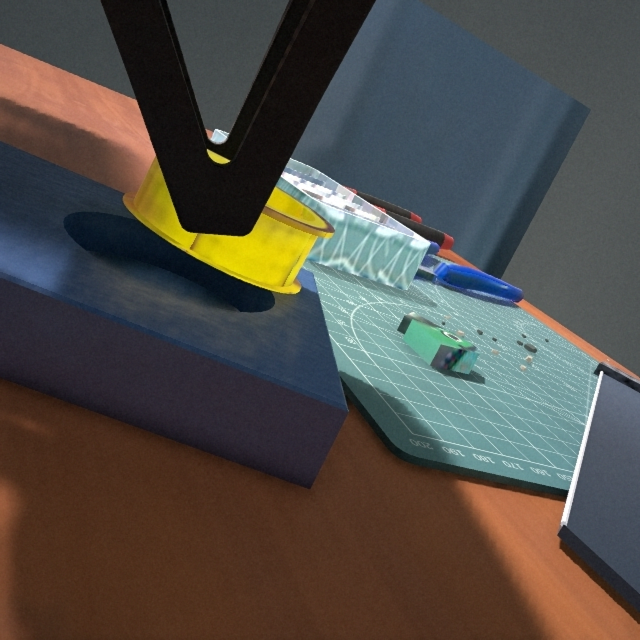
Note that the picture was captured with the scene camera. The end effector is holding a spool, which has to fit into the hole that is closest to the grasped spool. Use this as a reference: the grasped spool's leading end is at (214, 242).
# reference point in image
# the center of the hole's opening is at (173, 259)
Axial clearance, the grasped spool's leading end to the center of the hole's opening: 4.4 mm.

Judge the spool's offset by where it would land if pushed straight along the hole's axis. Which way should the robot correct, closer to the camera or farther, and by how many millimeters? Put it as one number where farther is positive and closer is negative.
-13 mm

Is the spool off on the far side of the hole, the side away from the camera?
Yes

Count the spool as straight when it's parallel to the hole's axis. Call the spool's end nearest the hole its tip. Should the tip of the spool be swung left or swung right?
It should be swung right.

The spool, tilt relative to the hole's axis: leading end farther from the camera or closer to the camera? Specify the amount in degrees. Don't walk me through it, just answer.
1.2 degrees closer

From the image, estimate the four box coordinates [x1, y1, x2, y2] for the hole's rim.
[63, 211, 275, 312]

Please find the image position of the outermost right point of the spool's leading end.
(300, 287)

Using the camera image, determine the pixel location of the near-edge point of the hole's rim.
(158, 289)

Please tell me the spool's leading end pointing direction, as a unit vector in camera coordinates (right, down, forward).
[-0.49, 0.84, 0.22]

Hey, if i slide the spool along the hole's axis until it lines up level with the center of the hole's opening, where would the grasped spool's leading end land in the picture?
(207, 258)

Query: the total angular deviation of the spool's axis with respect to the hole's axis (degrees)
5.1
